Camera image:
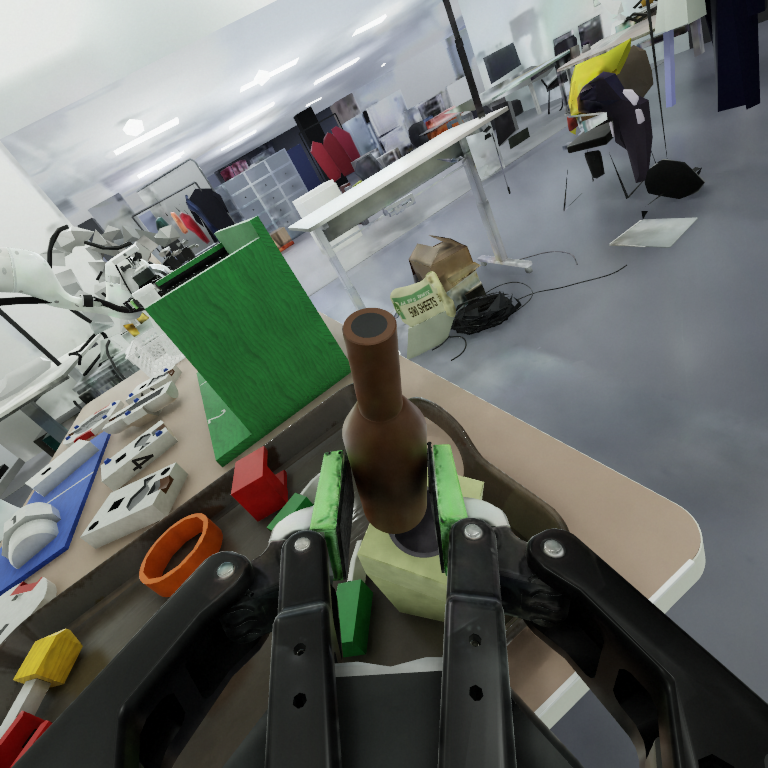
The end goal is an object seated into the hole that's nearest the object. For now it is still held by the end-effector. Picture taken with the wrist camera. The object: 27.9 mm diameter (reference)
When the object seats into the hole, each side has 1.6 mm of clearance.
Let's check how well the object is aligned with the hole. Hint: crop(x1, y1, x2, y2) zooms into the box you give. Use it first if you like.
crop(240, 310, 580, 650)
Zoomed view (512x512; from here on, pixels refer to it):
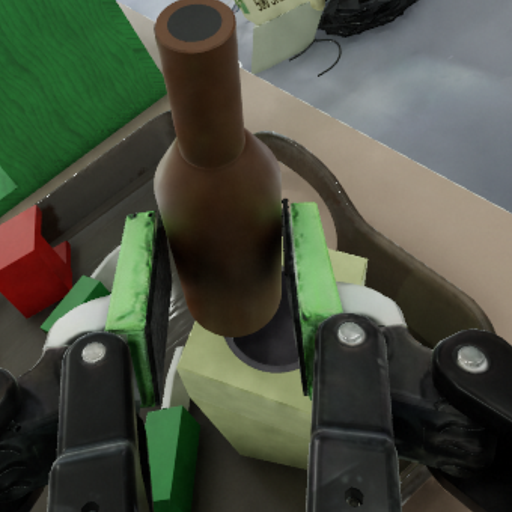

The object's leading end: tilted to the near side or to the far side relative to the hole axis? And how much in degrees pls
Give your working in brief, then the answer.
Leading end at [233, 289]
50 mm back along its center line: [219, 198]
If it were straight, that would be at [212, 191]
The difference has a component of 7.9 px to the near side
At about 3.6 px/mm, that's 7.9 / 3.6 = 2.2 mm
Its rear end leans asin(2.2 / 50) = 3° that way, so its leading end points to the far side
Final answer: Far side, 3°

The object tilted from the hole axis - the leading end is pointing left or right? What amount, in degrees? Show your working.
Leading end at [233, 289]
50 mm back along its center line: [219, 198]
If it were straight, that would be at [212, 191]
The difference has a component of 6.8 px right
At about 4.35 px/mm, that's 6.8 / 4.35 = 1.6 mm
Its rear end leans asin(1.6 / 50) = 2° that way, so its leading end points left
Final answer: Left, 2°

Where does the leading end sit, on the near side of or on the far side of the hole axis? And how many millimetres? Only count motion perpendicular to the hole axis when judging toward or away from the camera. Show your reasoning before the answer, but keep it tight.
Leading end at [233, 289], hole at [275, 315]
Gap along the axis ≈ 23.5 mm
Pushed straight in, it lands at [240, 323]
Its miss has a component of 1.6 px to the near side
Scale that way ≈ 3.04 px/mm
Offset = 1.6 / 3.04 = 0.5 mm
Final answer: Near side, 0.5 mm
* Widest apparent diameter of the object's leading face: 97 px
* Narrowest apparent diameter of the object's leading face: 91 px
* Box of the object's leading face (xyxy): [185, 245, 281, 337]
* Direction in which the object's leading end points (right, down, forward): [0.08, 0.64, 0.77]
